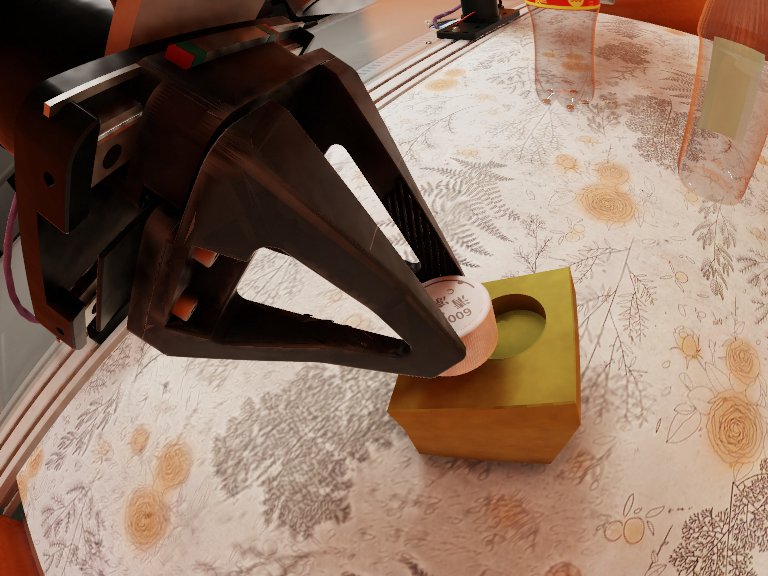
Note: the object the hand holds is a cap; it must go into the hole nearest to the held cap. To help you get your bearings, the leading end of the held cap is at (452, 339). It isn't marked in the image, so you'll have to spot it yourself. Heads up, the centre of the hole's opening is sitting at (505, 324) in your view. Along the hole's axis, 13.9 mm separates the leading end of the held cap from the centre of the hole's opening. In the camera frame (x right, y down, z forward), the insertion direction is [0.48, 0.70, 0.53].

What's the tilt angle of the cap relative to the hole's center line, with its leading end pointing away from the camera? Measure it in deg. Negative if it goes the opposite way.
2.6
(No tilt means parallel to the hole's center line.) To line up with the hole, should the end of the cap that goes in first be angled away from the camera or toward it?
toward
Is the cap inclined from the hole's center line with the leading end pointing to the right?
no
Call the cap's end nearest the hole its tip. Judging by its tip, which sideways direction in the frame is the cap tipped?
Left
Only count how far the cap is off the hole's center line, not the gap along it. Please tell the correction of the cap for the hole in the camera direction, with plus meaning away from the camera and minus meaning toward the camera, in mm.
+8.7 mm
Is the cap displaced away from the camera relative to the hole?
No
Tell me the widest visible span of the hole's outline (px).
84 px
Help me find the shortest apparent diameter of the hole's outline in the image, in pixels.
60 px
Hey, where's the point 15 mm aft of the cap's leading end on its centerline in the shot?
(442, 305)
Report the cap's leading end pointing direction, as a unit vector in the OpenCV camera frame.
[0.30, 0.75, 0.59]
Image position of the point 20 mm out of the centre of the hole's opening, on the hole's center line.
(487, 284)
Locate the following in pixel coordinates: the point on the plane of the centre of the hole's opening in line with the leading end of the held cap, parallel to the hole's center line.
(467, 364)
